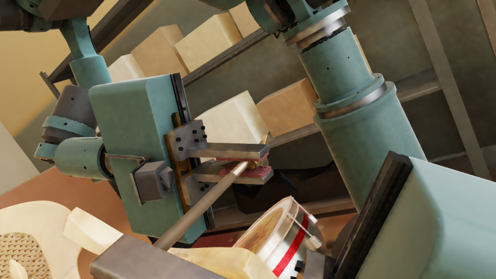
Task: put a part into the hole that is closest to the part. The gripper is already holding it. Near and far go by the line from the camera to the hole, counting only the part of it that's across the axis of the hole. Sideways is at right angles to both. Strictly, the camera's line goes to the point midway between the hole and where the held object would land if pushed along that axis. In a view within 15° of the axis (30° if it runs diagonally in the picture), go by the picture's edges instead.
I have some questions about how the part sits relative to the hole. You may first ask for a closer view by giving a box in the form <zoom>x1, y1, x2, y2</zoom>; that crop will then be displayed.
<zoom>200, 120, 300, 220</zoom>
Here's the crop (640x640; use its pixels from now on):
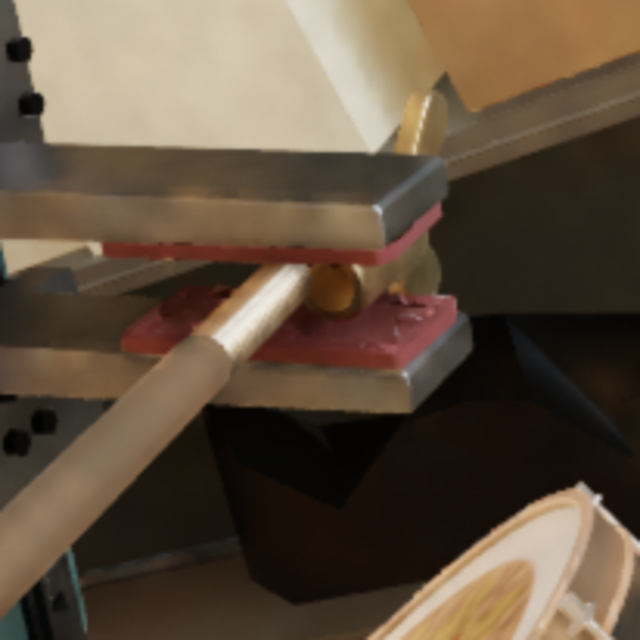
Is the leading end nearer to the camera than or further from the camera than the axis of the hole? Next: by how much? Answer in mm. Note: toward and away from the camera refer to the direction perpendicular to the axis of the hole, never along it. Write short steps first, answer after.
Leading end at [289, 276], hole at [328, 286]
Gap along the axis ≈ 1.2 mm
Pushed straight in, it lands at [294, 272]
Its miss has a component of 18.1 px further from the camera
Scale that way ≈ 6.69 px/mm
Offset = 18.1 / 6.69 = 2.7 mm
=> Further, 2.7 mm
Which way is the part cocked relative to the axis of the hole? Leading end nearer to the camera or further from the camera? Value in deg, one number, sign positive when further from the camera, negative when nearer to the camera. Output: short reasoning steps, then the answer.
If it were straight, the part would be seen about 38° from end-on
It's seen about 30° from end-on
Its rear end leans 38 - 30 = 8° nearer to the camera, so its leading end points further from the camera
=> 8
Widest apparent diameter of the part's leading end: 53 px
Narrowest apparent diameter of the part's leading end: 46 px
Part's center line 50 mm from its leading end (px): [103, 460]
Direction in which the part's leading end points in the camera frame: [0.34, -0.28, 0.90]
